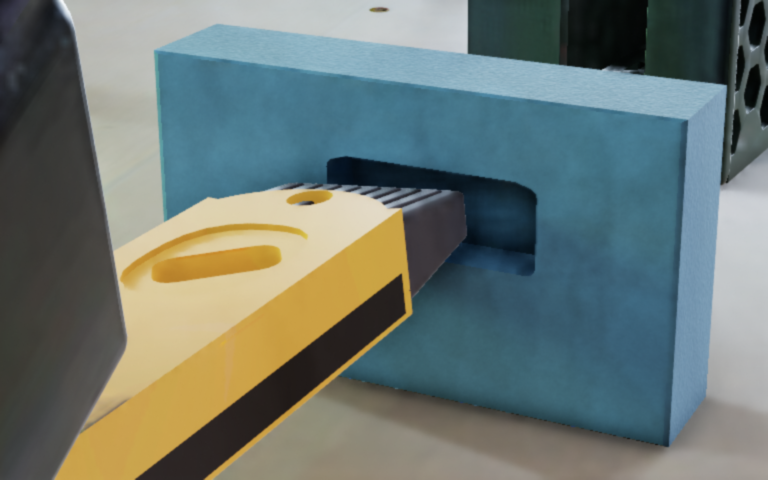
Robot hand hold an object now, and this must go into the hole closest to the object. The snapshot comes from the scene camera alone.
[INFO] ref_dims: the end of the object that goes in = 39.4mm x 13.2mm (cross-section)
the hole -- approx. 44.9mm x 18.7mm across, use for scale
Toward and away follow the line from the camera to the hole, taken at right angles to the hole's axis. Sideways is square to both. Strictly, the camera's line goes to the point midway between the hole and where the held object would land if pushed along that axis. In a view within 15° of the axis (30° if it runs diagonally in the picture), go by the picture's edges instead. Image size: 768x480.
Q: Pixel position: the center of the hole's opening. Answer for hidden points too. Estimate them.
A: (428, 214)

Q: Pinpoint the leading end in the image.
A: (377, 207)

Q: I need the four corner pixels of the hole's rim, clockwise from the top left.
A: (326, 153), (537, 185), (534, 277), (328, 241)

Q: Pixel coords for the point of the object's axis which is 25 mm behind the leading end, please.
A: (316, 249)

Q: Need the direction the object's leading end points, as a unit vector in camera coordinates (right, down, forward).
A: [0.45, -0.33, 0.83]

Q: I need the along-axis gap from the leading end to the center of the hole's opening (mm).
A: 0.1

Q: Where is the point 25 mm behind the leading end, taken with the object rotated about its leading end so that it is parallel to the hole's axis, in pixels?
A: (316, 250)

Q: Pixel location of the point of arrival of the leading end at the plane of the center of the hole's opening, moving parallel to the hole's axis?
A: (377, 207)

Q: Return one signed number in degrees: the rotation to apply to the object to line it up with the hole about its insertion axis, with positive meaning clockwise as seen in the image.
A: 6.0

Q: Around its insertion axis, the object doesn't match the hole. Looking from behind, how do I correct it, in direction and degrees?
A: Clockwise by 6.0°

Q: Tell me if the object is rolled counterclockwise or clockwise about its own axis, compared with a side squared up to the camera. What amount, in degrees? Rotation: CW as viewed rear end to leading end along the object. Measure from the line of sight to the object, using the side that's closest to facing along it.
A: 32.7 degrees clockwise

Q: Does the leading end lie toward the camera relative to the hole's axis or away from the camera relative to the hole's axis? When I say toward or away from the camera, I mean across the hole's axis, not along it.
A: away

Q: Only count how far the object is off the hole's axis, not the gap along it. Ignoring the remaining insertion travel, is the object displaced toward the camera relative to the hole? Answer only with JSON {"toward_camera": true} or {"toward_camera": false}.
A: {"toward_camera": false}

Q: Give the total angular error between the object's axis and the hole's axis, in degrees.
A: 0.1
